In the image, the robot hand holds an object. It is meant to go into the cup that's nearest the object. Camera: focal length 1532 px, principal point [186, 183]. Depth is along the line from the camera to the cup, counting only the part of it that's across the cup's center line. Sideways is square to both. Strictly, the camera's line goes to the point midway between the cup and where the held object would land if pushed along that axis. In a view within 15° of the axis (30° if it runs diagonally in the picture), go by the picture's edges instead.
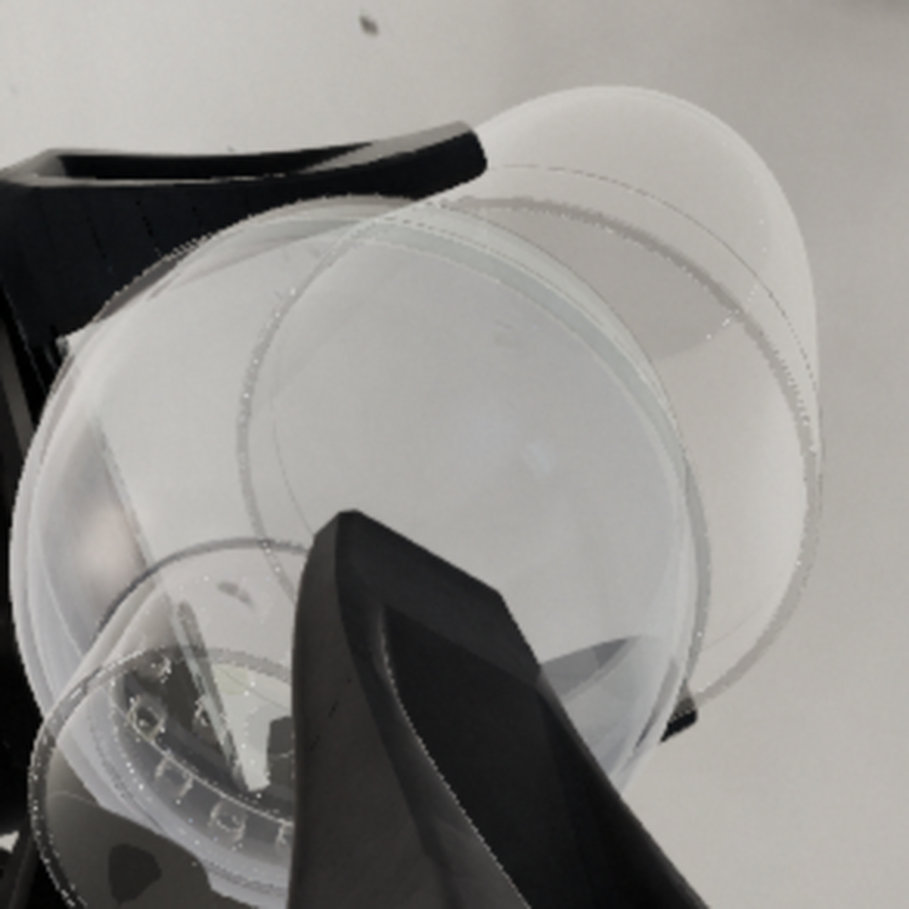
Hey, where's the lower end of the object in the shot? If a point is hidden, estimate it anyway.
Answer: [378, 479]
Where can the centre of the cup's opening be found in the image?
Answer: [508, 477]
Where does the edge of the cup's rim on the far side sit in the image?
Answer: [392, 682]
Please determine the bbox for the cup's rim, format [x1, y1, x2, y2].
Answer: [248, 207, 806, 728]
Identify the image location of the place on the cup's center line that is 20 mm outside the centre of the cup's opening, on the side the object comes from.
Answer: [482, 534]
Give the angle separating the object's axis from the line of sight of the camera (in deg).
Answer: 28°
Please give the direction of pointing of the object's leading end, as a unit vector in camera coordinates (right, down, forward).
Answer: [0.30, -0.26, 0.92]
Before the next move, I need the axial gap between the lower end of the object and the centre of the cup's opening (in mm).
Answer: 23 mm
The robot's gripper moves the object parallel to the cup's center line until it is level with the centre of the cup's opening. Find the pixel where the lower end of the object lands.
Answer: [416, 419]
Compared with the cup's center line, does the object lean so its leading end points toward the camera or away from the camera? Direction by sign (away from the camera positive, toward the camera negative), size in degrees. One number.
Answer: 0
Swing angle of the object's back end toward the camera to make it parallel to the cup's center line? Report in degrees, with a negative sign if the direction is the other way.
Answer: 0
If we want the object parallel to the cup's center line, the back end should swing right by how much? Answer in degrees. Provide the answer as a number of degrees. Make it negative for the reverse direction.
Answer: -5
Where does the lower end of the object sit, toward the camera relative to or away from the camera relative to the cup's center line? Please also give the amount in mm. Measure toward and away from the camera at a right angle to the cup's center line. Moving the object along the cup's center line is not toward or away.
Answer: toward, 1 mm
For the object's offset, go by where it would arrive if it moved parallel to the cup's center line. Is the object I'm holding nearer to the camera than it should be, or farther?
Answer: It's nearer than it should be.
